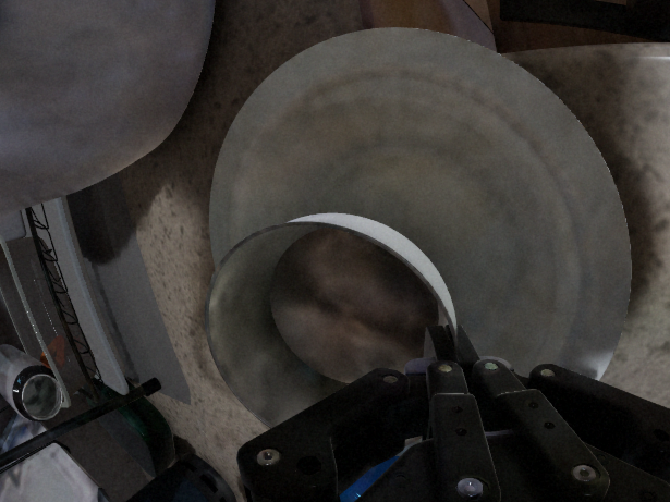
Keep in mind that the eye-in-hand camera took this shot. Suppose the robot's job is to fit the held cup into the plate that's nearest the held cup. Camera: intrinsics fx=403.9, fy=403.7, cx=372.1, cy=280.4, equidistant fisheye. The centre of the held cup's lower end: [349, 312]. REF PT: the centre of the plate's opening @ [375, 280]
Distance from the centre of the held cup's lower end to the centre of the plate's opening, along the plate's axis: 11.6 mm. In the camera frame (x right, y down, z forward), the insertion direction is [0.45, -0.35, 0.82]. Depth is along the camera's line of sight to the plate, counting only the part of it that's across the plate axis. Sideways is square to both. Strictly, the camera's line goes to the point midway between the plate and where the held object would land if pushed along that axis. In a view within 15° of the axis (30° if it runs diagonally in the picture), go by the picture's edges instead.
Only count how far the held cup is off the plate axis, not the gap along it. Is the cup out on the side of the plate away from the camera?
Yes
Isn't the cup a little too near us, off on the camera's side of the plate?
No
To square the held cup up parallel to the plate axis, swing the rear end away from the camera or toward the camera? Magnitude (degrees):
away, 10°
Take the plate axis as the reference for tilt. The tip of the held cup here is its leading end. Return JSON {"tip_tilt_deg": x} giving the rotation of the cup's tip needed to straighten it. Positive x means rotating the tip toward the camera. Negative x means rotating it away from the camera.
{"tip_tilt_deg": 10}
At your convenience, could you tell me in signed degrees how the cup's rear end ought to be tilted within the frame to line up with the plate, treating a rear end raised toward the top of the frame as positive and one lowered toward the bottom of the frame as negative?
+8°
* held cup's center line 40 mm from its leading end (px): [321, 355]
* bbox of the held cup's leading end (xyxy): [267, 221, 443, 387]
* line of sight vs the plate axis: 34°
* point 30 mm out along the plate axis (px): [344, 304]
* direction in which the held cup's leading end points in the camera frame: [0.24, -0.37, 0.90]
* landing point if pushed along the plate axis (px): [361, 302]
